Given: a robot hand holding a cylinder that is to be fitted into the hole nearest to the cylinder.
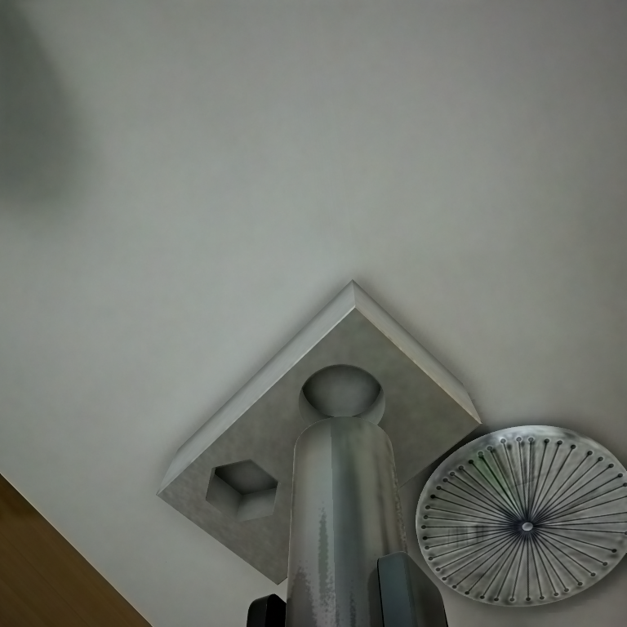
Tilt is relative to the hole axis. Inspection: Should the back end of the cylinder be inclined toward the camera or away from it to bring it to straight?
The back end should be inclined 13° toward the camera.

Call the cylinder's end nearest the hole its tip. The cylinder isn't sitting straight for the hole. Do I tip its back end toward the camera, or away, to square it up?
Toward
